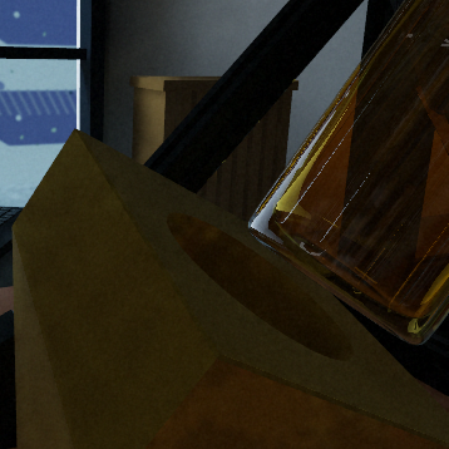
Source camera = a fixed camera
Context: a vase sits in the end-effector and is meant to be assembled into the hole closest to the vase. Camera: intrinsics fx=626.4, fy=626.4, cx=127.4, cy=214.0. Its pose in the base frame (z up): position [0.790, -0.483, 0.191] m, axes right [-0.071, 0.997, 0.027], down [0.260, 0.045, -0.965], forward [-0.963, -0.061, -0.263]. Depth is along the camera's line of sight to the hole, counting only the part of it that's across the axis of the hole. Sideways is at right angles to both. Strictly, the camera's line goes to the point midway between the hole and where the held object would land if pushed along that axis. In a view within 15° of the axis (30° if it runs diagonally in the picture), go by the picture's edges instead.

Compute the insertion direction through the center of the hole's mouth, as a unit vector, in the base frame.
[0.00, -0.53, -0.85]
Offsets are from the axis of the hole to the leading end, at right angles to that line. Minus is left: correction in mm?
-15.5 mm
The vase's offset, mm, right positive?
15.5 mm
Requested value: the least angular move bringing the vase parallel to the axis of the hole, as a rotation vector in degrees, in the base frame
[1, 10, -6]
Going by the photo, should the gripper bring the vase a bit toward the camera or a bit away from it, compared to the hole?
A bit toward the camera, 21.2 mm.
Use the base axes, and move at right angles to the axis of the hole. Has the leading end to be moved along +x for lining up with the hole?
yes
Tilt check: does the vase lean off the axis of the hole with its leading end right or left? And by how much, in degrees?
3° right
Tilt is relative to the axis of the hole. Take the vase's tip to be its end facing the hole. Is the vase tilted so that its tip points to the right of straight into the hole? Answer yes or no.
yes
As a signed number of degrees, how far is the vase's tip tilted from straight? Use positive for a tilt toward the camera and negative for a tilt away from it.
+11°
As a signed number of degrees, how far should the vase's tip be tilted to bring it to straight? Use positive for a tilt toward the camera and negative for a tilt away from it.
-11°
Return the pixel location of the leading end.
(326, 287)
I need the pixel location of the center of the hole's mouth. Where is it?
(259, 280)
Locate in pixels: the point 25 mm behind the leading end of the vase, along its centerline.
(376, 218)
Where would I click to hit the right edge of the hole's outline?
(353, 355)
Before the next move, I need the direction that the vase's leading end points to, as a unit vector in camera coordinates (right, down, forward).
[-0.57, 0.82, 0.06]
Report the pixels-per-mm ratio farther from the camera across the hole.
0.8
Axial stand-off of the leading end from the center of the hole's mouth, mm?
6.3 mm
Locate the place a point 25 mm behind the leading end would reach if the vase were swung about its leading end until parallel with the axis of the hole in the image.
(381, 220)
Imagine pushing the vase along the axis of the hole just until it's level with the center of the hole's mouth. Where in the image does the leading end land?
(312, 303)
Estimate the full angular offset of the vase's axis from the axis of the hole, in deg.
12
